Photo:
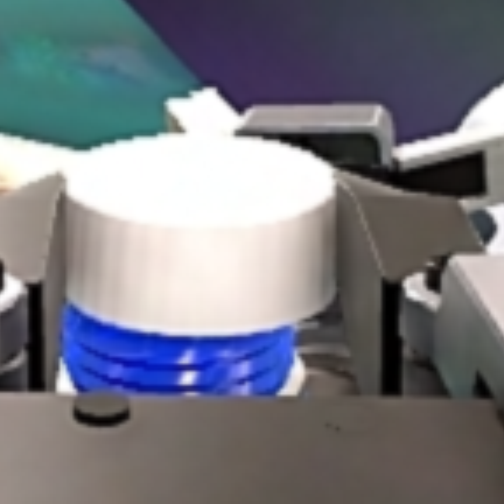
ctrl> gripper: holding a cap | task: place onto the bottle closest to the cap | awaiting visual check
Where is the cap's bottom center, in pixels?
[198, 282]
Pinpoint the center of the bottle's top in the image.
[177, 288]
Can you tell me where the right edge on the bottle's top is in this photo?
[288, 287]
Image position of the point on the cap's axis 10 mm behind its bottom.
[199, 209]
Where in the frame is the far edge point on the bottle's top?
[177, 248]
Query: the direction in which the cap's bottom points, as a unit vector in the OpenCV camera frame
[0.00, 0.99, 0.15]
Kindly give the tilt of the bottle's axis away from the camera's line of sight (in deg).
68
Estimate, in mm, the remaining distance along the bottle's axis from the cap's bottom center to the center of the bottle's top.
3.6 mm
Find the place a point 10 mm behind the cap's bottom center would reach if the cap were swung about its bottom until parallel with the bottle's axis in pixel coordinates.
[197, 209]
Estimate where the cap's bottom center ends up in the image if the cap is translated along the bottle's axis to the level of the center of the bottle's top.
[199, 308]
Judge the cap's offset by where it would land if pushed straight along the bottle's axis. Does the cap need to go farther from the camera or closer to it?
Farther from the camera, by 6.7 mm.
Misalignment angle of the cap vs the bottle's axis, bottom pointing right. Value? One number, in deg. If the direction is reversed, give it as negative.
-1
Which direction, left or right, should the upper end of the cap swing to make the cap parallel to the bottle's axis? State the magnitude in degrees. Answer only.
1° left
